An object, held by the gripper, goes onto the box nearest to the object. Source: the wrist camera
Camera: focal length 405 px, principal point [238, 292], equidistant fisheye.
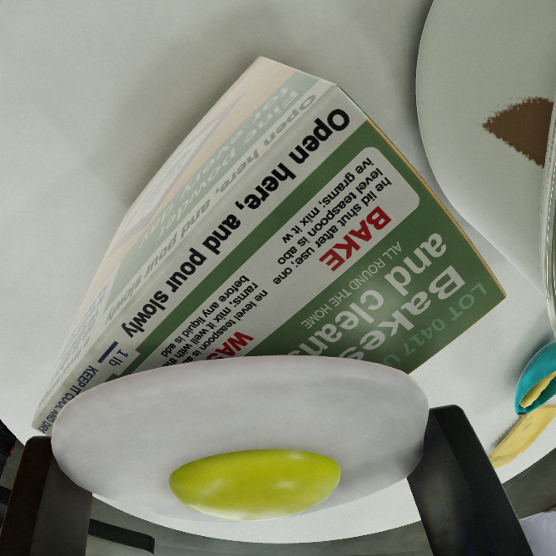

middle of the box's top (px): [242, 382]
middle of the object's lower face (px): [252, 459]
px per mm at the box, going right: 5.6
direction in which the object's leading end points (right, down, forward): [-0.05, -0.68, 0.73]
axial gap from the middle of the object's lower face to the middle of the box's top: 7.9 mm
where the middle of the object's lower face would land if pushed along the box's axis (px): [250, 426]
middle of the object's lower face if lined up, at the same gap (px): [244, 417]
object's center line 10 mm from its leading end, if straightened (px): [255, 505]

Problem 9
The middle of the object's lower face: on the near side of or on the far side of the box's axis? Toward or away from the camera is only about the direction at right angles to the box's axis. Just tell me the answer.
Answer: far side

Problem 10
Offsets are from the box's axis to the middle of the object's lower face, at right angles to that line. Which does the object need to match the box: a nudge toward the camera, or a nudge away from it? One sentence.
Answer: It needs a nudge toward the camera.

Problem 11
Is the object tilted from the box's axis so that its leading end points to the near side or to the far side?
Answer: near side

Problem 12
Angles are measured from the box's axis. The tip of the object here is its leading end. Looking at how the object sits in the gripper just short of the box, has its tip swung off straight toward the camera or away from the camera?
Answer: Its tip has swung 8.5° toward the camera.

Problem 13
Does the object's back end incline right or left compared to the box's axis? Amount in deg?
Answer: right, 0.9°
